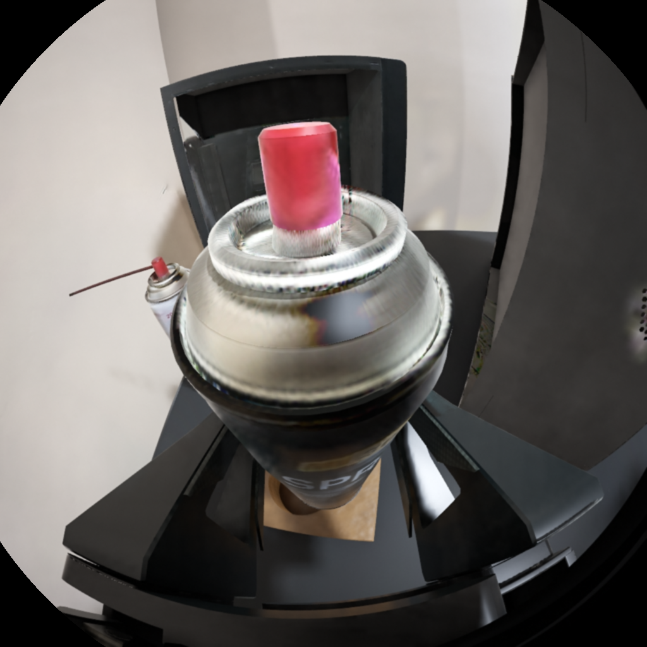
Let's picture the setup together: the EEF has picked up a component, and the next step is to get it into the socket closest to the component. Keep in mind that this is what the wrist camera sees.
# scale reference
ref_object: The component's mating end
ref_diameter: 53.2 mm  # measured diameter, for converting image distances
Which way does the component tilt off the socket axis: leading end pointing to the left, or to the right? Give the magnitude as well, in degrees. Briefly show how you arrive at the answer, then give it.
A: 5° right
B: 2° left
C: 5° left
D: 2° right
Leading end at x=326, y=472
50 mm back along its center line: x=325, y=455
If it were straight, that would be at x=316, y=450
The difference has a component of 8.8 px to the right
At about 1.9 px/mm, that's 8.8 / 1.9 = 4.6 mm
Its back end leans asin(4.6 / 50) = 5° that way, so its leading end points to the left
Final answer: C
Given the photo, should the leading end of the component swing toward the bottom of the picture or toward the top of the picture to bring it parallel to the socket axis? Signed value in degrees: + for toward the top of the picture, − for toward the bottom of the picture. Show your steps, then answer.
Leading end at x=326, y=472
50 mm back along its center line: x=325, y=455
If it were straight, that would be at x=316, y=450
The difference has a component of 4.7 px toward the bottom of the picture
At about 1.75 px/mm, that's 4.7 / 1.75 = 2.7 mm
Its back end leans asin(2.7 / 50) = 3° that way, so its leading end points toward the top of the picture
Final answer: -3
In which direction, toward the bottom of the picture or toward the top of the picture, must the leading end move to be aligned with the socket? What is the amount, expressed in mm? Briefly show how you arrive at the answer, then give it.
Leading end at x=326, y=472, socket at x=301, y=482
Gap along the axis ≈ 26.7 mm
Pushed straight in, it lands at x=330, y=480
Its miss has a component of 1.1 px toward the top of the picture
Scale that way ≈ 1.19 px/mm
Offset = 1.1 / 1.19 = 0.9 mm
Final answer: 0.9 mm down
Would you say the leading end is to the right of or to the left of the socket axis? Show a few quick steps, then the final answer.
Leading end at x=326, y=472, socket at x=301, y=482
Gap along the axis ≈ 26.7 mm
Pushed straight in, it lands at x=330, y=480
Its miss has a component of 28.7 px to the right
Scale that way ≈ 1.28 px/mm
Offset = 28.7 / 1.28 = 22.4 mm
Final answer: right
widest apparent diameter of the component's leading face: 76 px
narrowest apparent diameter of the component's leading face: 72 px
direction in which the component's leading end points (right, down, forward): [0.02, 0.68, 0.73]
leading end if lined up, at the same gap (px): x=294, y=474
